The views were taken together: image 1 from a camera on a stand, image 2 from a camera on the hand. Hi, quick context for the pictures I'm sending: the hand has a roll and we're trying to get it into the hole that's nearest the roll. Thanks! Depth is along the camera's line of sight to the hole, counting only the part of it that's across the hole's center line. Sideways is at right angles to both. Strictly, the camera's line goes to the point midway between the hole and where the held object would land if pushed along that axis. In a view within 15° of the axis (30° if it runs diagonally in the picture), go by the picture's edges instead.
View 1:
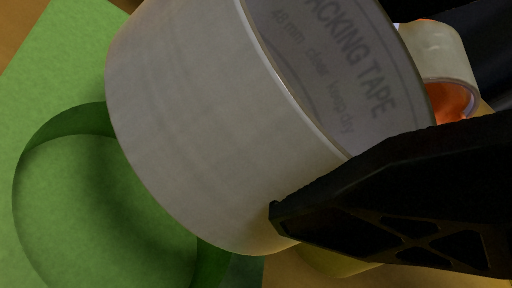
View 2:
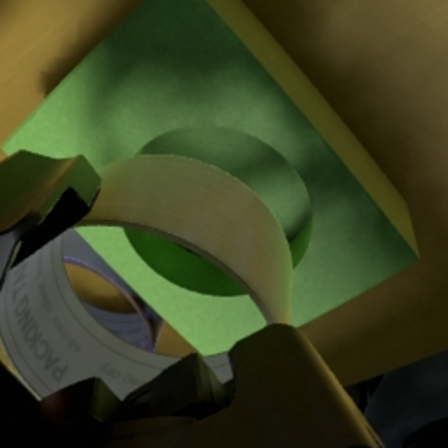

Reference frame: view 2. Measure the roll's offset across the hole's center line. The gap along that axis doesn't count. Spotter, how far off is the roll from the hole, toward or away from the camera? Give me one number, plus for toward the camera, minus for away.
+6 mm

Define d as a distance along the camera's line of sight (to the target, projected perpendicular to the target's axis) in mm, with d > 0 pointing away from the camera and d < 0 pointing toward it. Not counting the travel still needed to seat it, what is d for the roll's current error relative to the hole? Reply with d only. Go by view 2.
-6

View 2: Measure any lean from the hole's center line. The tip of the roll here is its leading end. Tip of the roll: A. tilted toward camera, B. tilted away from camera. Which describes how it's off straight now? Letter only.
B

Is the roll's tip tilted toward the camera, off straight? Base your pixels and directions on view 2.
No.

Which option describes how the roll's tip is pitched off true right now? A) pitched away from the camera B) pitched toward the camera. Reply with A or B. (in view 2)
A

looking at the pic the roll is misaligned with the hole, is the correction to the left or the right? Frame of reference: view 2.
to the right

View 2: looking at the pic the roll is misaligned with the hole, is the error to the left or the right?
to the left

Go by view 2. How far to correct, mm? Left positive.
-7 mm
